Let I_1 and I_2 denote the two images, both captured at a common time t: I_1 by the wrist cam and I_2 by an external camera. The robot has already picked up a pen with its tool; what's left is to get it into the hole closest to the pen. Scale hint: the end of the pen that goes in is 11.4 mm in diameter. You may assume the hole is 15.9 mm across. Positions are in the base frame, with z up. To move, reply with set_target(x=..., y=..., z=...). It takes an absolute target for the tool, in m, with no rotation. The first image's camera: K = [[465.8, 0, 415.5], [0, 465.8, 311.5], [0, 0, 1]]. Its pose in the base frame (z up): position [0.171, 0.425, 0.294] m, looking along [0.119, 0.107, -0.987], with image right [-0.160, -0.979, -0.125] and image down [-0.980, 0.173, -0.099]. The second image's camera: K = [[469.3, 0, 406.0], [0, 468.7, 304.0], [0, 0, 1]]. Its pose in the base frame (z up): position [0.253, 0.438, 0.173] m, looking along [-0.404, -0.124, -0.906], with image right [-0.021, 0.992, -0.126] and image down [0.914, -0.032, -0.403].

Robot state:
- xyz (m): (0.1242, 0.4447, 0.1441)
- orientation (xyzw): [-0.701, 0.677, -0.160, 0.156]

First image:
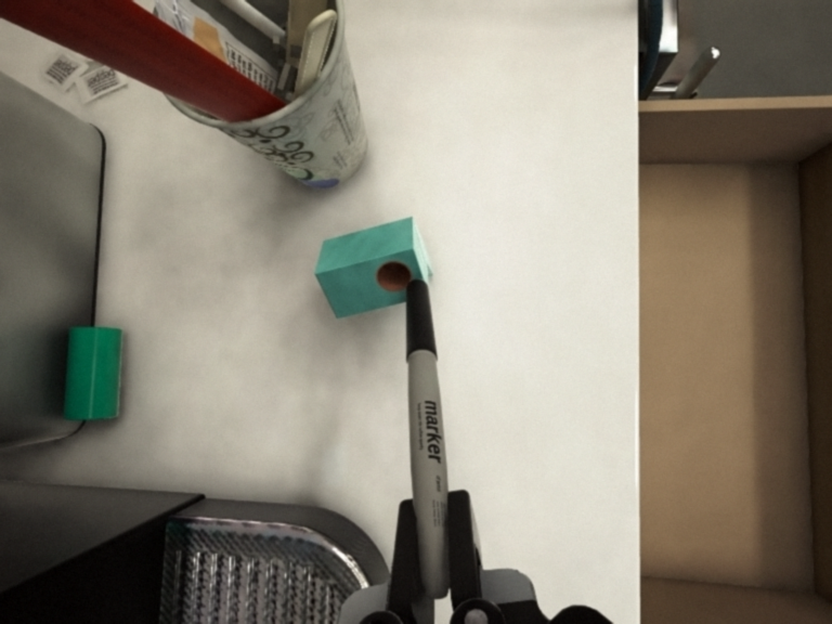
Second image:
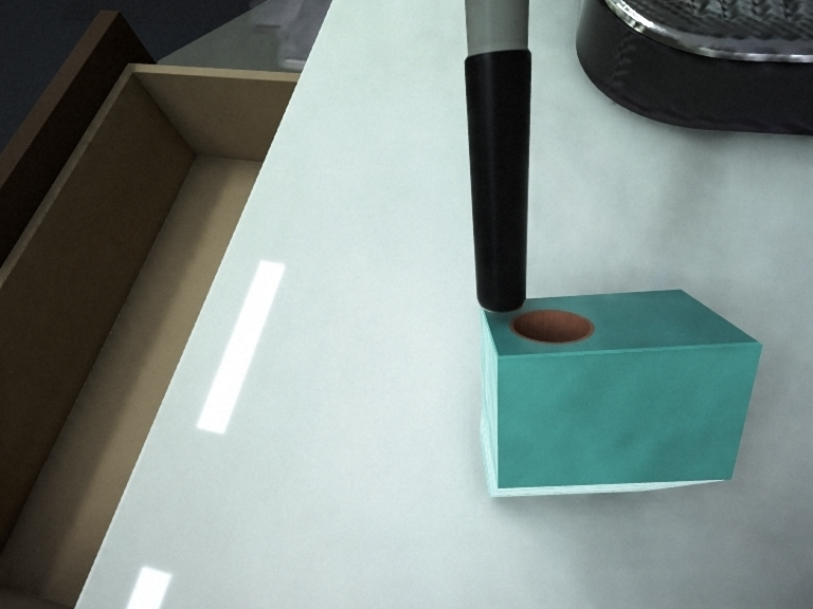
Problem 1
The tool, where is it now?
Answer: (0.1242, 0.4447, 0.1441)

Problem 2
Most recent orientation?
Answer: [-0.701, 0.677, -0.160, 0.156]

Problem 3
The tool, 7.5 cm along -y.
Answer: set_target(x=0.1242, y=0.3697, z=0.1441)
